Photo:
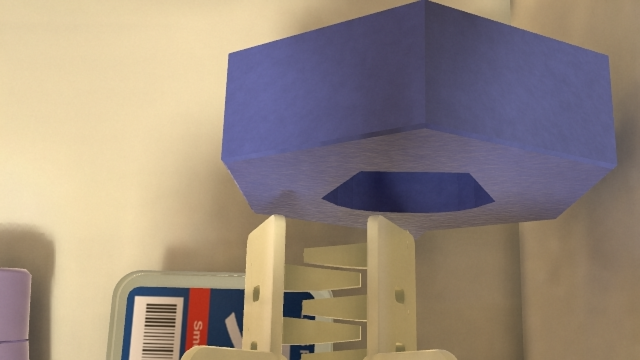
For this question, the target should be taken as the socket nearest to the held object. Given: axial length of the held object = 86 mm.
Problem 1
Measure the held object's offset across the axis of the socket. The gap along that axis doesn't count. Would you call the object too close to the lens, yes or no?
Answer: Yes
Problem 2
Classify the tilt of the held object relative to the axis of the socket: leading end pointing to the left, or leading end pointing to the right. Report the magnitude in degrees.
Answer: left, 1 degree
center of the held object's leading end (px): [329, 229]
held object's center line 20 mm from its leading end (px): [328, 333]
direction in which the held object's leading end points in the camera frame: [0.02, -0.96, 0.28]
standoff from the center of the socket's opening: 7.6 mm
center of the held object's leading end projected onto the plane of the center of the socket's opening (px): [330, 191]
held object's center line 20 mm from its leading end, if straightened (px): [326, 333]
